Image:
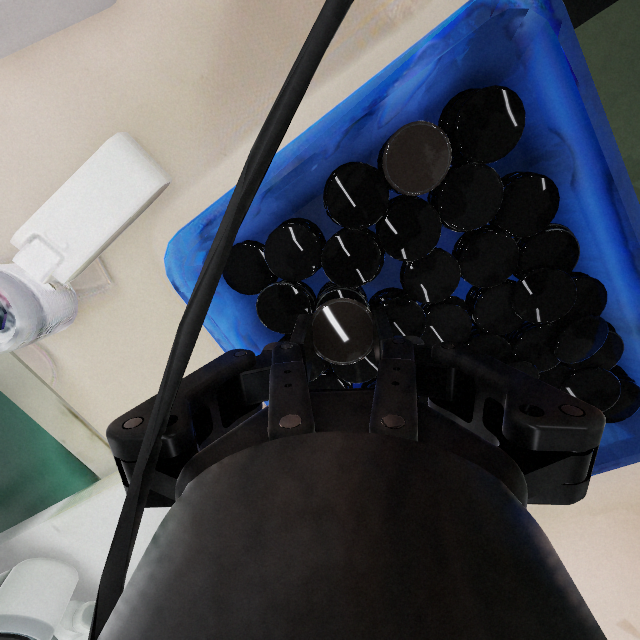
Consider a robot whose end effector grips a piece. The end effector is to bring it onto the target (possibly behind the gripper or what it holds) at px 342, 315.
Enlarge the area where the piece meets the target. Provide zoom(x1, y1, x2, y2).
zoom(260, 220, 410, 370)
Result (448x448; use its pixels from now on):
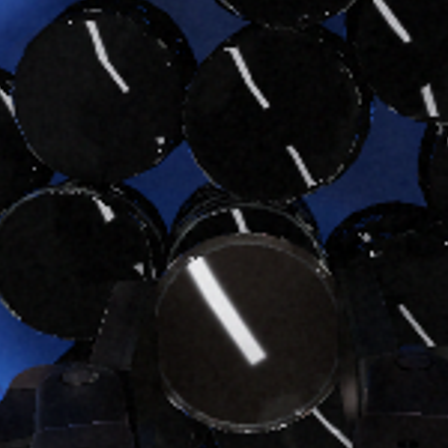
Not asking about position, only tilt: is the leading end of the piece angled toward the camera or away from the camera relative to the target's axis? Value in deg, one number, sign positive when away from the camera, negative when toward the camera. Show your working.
If it were straight, the piece would be seen about 24° from end-on
It's seen about 14° from end-on
Its tail end leans 24 - 14 = 10° toward the camera, so its leading end points away from the camera
Answer: 10
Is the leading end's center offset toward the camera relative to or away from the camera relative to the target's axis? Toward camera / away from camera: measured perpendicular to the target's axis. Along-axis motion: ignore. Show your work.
Leading end at (246, 332), target at (245, 283)
Gap along the axis ≈ 39.4 mm
Pushed straight on, it lands at (243, 259)
Its miss has a component of 24.2 px toward the camera
Scale that way ≈ 4.29 px/mm
Offset = 24.2 / 4.29 = 5.6 mm
Answer: Toward
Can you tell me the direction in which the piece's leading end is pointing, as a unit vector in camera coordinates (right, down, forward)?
[0.06, -0.20, 0.98]
